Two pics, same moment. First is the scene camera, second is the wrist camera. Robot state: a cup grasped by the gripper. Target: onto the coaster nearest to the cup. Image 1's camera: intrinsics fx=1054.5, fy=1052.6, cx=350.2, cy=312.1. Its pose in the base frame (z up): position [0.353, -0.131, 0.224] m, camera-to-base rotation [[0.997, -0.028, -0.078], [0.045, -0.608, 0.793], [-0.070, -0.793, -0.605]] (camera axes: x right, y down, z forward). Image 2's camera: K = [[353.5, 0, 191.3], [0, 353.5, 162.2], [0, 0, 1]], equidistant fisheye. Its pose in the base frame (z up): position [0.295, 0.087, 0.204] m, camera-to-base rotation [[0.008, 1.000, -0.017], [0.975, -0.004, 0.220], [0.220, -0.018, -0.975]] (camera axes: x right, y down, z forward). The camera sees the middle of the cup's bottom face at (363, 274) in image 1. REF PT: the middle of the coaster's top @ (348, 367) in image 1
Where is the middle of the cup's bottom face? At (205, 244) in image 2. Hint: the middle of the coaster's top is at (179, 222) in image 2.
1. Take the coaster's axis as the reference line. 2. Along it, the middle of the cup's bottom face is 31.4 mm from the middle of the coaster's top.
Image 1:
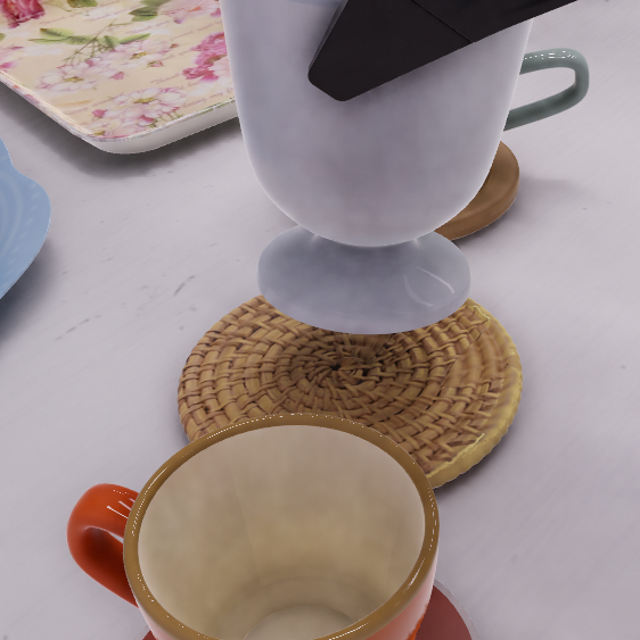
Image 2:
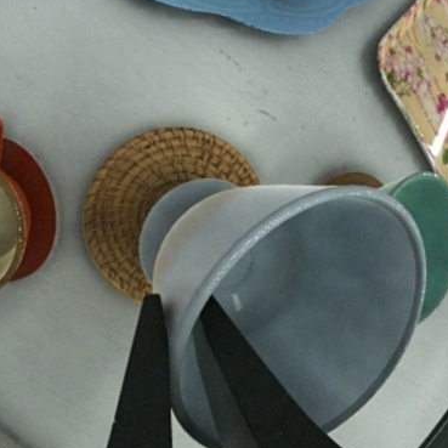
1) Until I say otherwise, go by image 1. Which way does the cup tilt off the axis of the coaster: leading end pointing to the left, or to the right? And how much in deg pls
left, 6.2°

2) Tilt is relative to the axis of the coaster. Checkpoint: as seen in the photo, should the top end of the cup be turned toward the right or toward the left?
left

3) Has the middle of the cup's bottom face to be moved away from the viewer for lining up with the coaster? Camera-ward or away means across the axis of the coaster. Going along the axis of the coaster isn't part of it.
no

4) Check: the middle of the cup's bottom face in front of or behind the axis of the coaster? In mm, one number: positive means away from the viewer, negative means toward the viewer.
5.9
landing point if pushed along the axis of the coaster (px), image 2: (191, 233)

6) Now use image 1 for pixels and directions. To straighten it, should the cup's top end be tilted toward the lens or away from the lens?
Toward the lens, 4.6 degrees.

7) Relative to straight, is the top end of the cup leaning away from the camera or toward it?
It leans 4.6 degrees away from the camera.
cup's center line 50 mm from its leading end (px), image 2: (251, 283)

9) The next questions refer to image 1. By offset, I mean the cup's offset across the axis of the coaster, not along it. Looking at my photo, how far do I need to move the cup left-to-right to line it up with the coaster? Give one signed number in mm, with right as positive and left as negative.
-7.1 mm

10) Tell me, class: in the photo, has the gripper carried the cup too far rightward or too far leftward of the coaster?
It has carried it too far rightward.
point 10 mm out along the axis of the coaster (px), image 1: (346, 343)
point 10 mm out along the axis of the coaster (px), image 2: (183, 225)
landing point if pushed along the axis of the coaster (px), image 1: (369, 354)

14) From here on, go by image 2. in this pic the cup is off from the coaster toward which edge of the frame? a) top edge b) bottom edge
b

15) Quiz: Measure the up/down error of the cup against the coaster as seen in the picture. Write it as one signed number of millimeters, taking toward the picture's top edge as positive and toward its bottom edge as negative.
-6.5 mm
